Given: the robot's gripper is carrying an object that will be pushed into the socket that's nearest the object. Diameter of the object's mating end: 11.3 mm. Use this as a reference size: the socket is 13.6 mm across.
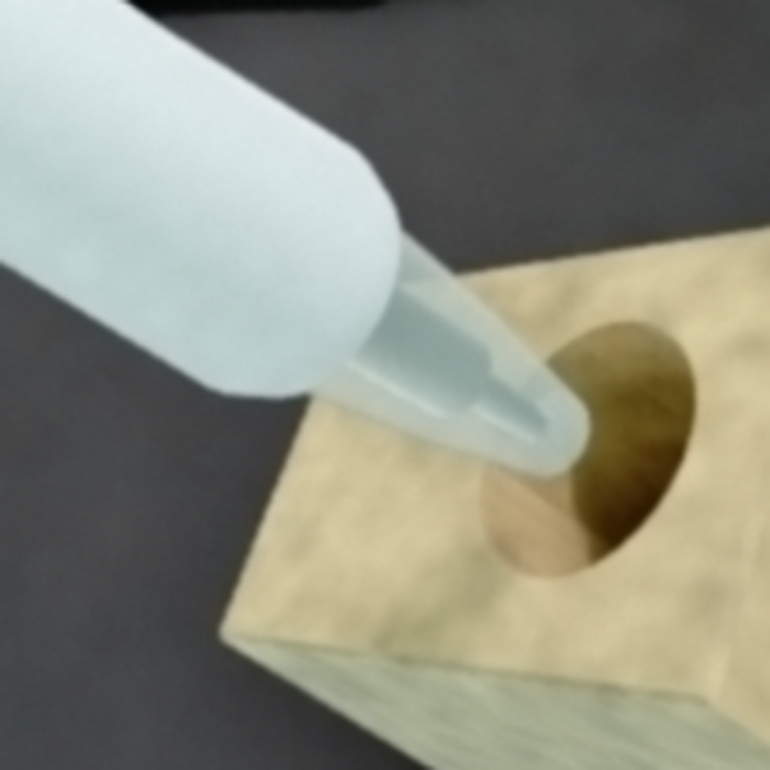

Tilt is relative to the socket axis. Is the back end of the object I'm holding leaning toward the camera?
Yes.
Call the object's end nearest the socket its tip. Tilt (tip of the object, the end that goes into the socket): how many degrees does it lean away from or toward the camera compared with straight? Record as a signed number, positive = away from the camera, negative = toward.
11°
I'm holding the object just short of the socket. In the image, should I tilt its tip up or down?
Down
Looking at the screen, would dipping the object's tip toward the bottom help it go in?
Yes
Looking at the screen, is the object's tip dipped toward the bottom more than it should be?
No
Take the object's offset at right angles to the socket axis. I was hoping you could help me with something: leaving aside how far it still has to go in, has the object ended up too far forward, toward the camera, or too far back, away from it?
forward
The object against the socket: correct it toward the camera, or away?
away
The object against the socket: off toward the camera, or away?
toward the camera
